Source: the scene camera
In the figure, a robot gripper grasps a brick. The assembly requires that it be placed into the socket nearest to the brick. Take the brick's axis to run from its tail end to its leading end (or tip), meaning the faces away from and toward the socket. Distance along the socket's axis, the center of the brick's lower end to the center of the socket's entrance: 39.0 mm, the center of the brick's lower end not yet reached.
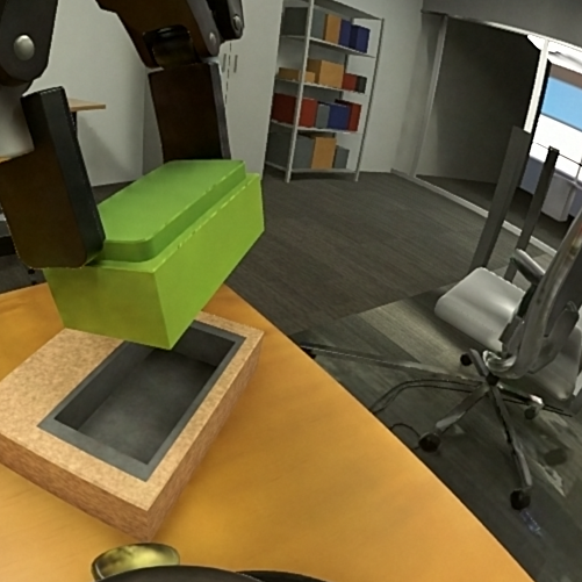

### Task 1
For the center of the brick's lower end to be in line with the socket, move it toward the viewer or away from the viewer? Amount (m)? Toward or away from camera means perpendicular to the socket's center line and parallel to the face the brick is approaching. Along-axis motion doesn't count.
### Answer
toward, 0.0003 m
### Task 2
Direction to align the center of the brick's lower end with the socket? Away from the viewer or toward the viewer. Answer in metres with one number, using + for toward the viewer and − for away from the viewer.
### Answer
0.0003
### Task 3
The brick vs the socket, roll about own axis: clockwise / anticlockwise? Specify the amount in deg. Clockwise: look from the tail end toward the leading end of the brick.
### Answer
0°
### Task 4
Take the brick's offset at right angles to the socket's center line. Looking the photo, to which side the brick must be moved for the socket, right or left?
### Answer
Left
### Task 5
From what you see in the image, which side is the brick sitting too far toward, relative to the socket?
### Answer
The right
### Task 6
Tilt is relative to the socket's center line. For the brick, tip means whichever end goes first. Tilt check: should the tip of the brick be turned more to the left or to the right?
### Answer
left
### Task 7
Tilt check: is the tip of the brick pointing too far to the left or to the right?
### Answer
right
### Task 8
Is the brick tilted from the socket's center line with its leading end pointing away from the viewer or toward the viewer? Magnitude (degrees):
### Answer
away, 1°
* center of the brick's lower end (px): [175, 271]
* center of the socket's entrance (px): [153, 376]
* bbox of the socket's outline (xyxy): [52, 315, 236, 464]
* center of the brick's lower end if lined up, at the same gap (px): [155, 270]
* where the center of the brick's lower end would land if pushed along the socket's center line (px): [170, 376]
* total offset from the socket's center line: 0.0055 m
